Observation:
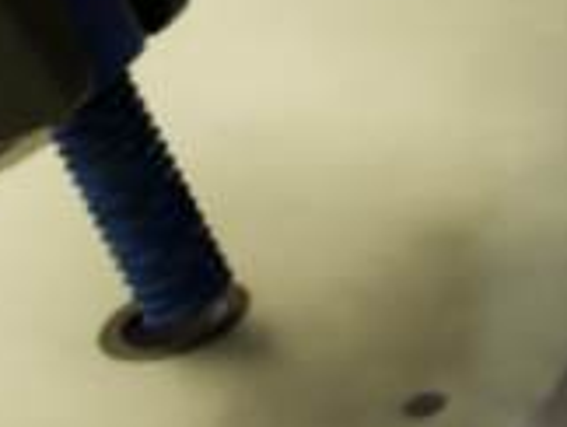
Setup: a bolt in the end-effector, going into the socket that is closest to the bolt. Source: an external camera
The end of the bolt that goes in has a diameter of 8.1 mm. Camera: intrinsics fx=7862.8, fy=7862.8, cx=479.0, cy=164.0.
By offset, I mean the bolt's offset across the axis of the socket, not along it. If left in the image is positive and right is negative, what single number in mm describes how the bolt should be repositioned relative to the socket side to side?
+1.7 mm
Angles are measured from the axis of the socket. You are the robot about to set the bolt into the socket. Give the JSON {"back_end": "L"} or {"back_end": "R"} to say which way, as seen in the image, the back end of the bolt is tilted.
{"back_end": "L"}
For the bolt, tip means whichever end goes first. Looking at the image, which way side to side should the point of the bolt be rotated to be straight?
Left
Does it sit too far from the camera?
No.
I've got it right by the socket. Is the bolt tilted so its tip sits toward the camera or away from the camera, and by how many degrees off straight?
Tip toward the camera, 10.7°
